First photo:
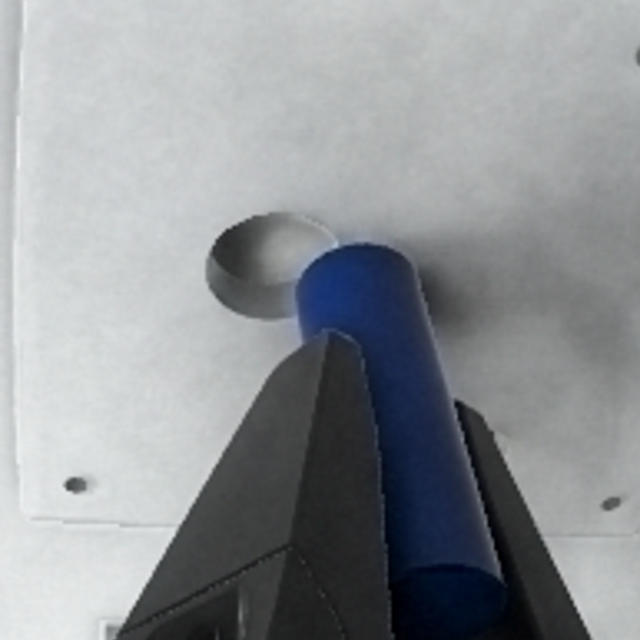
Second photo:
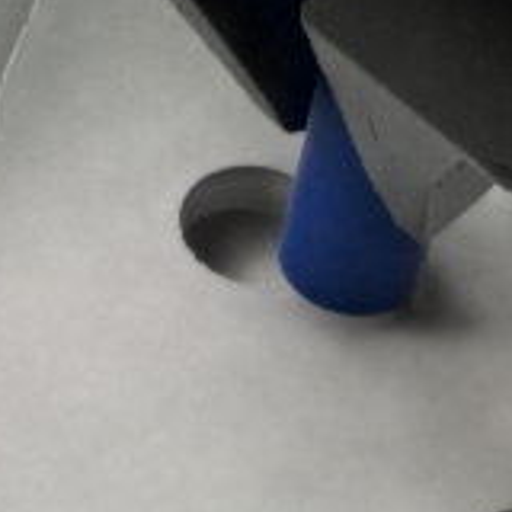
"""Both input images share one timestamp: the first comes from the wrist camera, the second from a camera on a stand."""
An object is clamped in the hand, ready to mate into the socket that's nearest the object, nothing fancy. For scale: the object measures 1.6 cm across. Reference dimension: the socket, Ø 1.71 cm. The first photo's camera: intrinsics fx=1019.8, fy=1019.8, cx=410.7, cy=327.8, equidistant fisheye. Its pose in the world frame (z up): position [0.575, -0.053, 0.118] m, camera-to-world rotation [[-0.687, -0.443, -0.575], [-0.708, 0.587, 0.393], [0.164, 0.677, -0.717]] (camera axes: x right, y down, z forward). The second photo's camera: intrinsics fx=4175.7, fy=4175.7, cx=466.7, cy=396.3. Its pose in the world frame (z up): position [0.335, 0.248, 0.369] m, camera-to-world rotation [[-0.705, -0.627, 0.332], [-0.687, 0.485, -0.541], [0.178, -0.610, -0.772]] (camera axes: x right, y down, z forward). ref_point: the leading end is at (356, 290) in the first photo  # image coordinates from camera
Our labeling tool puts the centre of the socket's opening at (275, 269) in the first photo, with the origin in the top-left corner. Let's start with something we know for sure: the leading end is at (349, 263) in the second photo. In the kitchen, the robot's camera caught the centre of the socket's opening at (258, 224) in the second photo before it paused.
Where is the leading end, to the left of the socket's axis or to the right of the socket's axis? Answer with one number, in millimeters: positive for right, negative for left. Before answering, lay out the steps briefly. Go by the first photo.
Leading end at (356, 290), socket at (275, 269)
Gap along the axis ≈ 0.4 mm
Pushed straight in, it lands at (356, 288)
Its miss has a component of 77.6 px right
Scale that way ≈ 7.86 px/mm
Offset = 77.6 / 7.86 = 9.9 mm
Answer: 9.9

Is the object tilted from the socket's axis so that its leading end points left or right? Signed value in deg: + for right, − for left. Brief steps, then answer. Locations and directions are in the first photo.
Leading end at (356, 290)
30 mm back along its center line: (394, 468)
If it were straight, that would be at (392, 471)
The difference has a component of 2.5 px right
At about 9.26 px/mm, that's 2.5 / 9.26 = 0.3 mm
Its rear end leans asin(0.3 / 30) = 1° that way, so its leading end points left
Answer: -1

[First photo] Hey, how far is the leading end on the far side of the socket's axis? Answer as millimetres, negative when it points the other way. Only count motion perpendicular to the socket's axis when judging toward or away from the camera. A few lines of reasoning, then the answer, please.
The first photo: leading end at (356, 290), socket at (275, 269)
The second photo: leading end at (349, 263), socket at (258, 224)
Let g be the gap along the axis, d the offset away from the first photo's camera, and s the offset to the right in the first photo
s ≈ 9.9 mm
In the first photo it looks 3.7 mm out along the axis: 0.64 g + 0.77 d - 0.05 s = 3.7
In the second photo it looks -2.0 mm out along the axis: 0.66 g - 0.74 d + 0.16 s = -2.0
Solving: g = 0.4 mm, d = 5.2 mm
Answer: 5.2
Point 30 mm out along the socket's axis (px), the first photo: (295, 452)
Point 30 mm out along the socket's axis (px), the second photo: (298, 41)
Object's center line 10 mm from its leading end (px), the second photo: (364, 203)
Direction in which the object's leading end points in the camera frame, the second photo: [-0.19, 0.62, 0.76]
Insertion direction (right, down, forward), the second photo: [-0.18, 0.61, 0.77]
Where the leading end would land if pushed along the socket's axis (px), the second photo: (349, 265)

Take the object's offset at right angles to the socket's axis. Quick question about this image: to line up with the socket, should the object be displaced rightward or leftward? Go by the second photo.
It should be displaced leftward.

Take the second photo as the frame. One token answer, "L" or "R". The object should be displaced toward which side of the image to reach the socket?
L
